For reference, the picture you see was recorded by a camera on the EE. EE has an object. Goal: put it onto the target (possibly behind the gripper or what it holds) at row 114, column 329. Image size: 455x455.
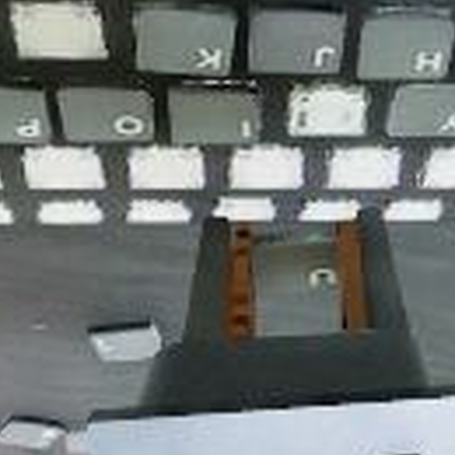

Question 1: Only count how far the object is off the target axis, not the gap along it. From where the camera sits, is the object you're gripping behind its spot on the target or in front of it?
In front
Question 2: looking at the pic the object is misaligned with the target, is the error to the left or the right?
to the left
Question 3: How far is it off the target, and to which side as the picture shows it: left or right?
6.9 mm to the left
